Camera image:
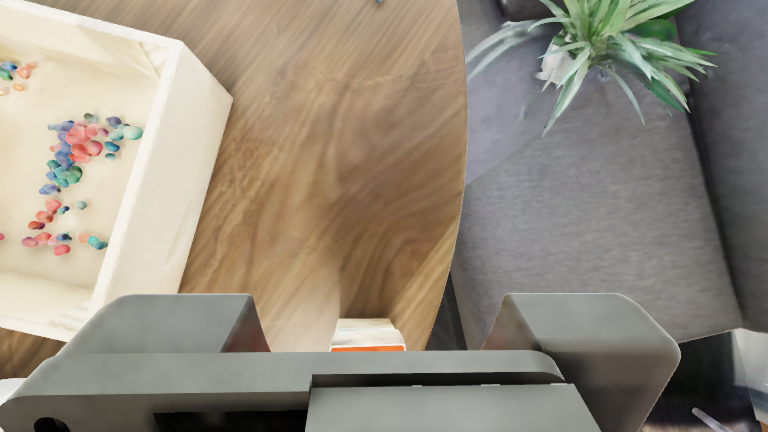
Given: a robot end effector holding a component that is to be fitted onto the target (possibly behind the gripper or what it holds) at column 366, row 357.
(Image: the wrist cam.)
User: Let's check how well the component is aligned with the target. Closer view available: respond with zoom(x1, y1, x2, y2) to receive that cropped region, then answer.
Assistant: zoom(310, 290, 420, 400)
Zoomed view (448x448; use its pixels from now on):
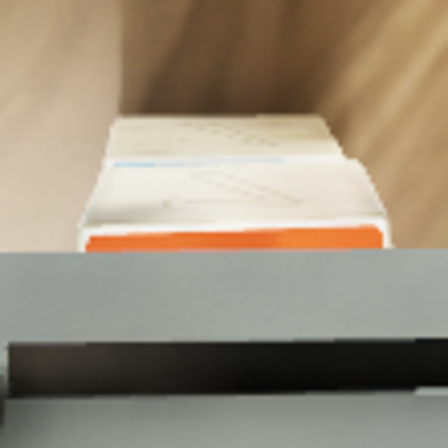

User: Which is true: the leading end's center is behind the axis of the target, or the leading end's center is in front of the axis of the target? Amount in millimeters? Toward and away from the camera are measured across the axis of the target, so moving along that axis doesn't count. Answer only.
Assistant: in front, 2.0 mm

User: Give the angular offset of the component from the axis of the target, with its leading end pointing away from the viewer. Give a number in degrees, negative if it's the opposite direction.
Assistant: 0.4

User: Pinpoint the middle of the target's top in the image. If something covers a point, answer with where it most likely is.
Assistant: [229, 276]

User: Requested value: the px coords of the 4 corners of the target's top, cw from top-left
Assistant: [110, 162], [345, 157], [348, 390], [110, 397]

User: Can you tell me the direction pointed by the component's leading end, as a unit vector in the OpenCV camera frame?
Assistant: [-0.05, 0.08, 1.00]

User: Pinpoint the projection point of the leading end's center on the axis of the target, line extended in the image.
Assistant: [230, 316]

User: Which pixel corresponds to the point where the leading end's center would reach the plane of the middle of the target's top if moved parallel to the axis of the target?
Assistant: [233, 259]
